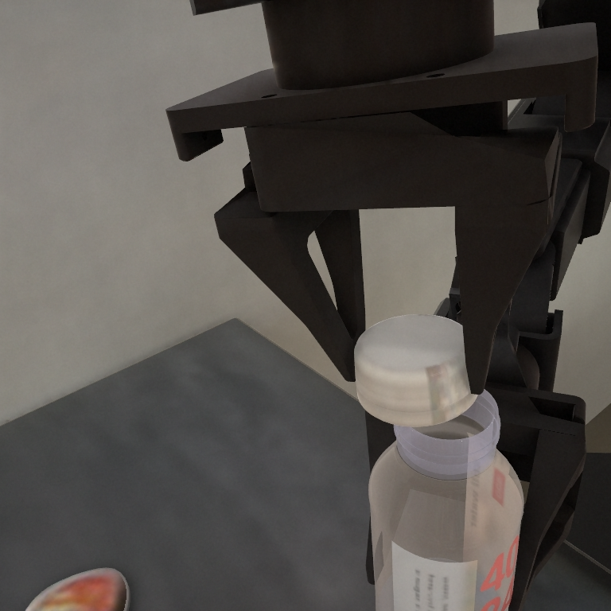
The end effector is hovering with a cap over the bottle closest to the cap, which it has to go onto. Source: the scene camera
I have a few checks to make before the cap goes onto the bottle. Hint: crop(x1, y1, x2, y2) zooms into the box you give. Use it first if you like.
crop(330, 270, 580, 520)
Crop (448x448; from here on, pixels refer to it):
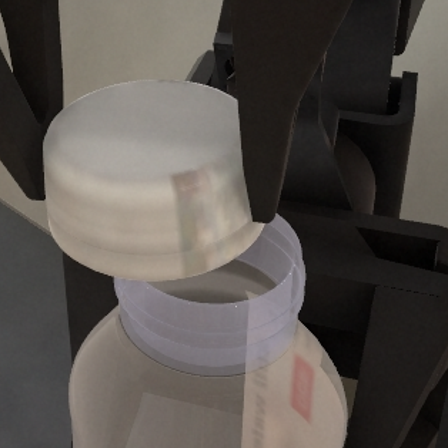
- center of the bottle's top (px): [208, 243]
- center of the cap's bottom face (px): [155, 214]
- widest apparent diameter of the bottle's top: 184 px
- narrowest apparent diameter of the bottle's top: 117 px
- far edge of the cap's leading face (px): [158, 155]
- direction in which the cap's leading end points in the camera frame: [0.17, 0.87, 0.46]
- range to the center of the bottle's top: 21.2 cm
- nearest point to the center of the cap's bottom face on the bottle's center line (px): [208, 223]
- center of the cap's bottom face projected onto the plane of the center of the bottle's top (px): [155, 234]
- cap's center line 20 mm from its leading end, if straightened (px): [155, 130]
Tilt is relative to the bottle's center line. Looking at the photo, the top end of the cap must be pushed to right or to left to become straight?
right
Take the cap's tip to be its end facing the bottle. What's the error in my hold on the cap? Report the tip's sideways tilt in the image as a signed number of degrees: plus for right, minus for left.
4°
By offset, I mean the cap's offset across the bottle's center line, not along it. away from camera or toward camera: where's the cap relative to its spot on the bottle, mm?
away from camera, 2.2 mm
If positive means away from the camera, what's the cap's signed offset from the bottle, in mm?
+2.2 mm
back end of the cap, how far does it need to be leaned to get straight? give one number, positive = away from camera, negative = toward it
-2°
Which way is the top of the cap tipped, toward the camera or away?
away
